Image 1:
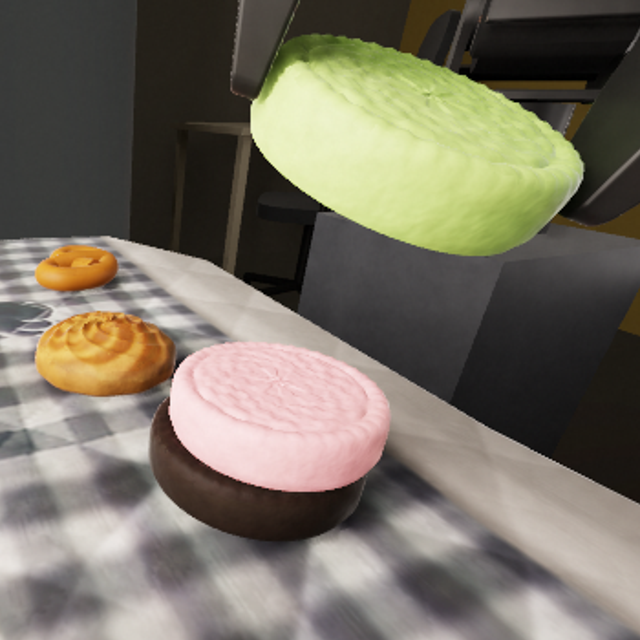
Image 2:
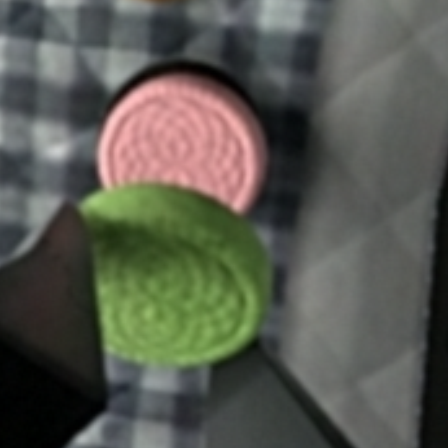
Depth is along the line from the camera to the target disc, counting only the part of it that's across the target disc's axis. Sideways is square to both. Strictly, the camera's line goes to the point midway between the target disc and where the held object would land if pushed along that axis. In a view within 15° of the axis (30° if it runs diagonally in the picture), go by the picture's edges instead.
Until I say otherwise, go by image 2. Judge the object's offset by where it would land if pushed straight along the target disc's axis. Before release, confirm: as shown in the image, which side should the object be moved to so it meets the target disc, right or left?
Left
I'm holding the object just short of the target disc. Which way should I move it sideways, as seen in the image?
Left.
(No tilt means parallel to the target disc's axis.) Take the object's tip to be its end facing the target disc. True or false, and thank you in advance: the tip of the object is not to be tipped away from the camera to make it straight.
False
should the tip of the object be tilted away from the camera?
yes
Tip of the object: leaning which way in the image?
Left
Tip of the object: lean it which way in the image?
Right
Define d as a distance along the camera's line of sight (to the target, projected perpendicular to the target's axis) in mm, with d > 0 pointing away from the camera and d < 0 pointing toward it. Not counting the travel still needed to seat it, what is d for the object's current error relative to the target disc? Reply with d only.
5.2
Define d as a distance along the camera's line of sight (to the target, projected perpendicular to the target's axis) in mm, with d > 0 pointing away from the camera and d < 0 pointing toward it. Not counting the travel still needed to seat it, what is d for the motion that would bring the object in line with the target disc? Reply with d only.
-5.2
